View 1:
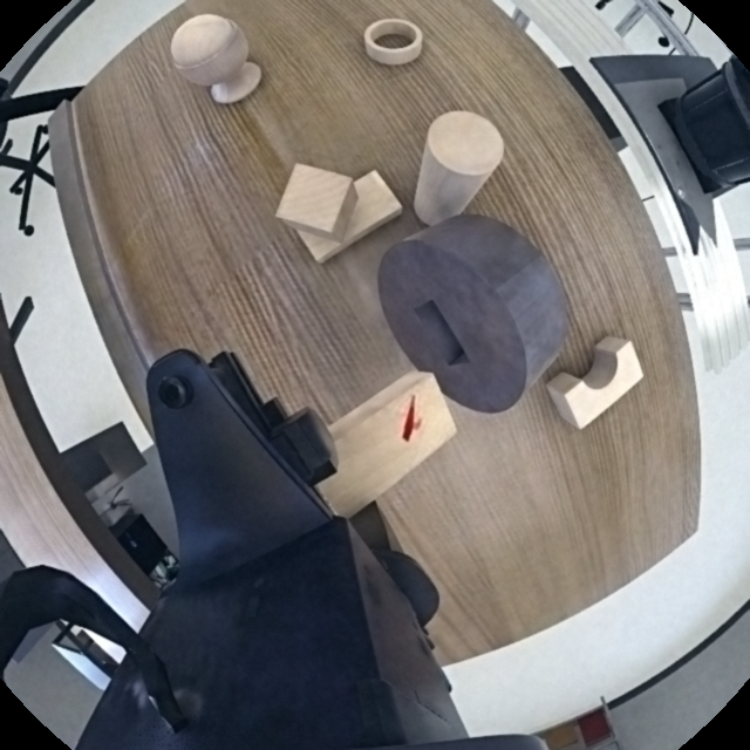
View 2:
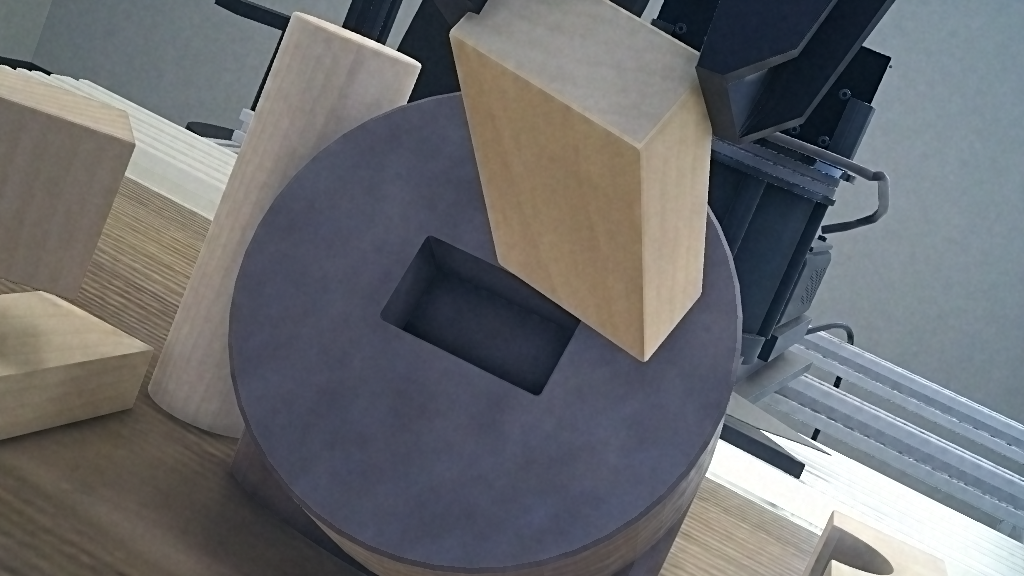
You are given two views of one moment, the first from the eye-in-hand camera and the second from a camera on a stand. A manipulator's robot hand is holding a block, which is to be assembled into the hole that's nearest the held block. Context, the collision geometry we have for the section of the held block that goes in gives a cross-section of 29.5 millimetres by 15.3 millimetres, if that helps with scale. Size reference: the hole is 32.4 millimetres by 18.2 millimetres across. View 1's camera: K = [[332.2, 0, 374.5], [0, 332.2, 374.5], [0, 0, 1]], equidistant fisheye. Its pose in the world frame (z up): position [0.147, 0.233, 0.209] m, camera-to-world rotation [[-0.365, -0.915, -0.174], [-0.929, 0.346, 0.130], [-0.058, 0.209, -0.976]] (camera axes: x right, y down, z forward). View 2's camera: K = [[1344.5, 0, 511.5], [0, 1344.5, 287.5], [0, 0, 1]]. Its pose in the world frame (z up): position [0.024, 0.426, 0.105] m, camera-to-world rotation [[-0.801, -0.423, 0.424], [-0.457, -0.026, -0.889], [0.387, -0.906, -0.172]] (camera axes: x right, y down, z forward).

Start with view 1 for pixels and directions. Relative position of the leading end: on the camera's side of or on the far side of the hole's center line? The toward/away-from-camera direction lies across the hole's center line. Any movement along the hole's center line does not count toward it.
Camera's side

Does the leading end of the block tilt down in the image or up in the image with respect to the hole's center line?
Down

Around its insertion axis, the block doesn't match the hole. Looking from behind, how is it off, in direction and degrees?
Clockwise by 10°

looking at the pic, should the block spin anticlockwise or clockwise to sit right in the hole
anticlockwise

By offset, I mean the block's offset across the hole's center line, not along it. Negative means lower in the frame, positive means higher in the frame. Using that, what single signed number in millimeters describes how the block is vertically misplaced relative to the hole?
-20.9 mm

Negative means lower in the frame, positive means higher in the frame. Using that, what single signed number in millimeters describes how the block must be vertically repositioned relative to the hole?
+20.9 mm

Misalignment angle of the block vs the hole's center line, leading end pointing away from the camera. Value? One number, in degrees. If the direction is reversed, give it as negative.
4

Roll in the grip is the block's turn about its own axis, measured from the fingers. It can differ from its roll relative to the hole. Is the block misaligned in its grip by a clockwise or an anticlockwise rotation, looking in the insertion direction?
Clockwise

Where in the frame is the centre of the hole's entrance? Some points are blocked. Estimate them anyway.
[441, 334]

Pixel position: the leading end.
[435, 400]

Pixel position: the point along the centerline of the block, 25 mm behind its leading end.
[390, 435]

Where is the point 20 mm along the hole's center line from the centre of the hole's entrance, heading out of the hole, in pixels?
[409, 358]

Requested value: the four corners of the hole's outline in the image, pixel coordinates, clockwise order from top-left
[413, 309], [432, 299], [470, 362], [448, 365]

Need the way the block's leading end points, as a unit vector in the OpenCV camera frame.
[0.77, -0.51, 0.38]

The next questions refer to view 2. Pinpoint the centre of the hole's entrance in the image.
[482, 313]

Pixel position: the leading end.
[598, 279]

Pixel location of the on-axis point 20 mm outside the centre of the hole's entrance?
[471, 269]

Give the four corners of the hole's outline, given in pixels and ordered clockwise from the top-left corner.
[428, 233], [587, 309], [539, 397], [377, 317]

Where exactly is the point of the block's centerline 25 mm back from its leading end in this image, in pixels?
[593, 199]

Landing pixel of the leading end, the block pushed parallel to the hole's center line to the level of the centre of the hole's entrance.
[599, 330]

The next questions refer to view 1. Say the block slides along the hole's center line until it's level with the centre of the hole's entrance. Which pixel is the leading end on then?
[471, 369]

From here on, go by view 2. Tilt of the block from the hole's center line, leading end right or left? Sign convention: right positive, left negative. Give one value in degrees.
1

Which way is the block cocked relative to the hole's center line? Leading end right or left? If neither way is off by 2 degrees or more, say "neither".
neither
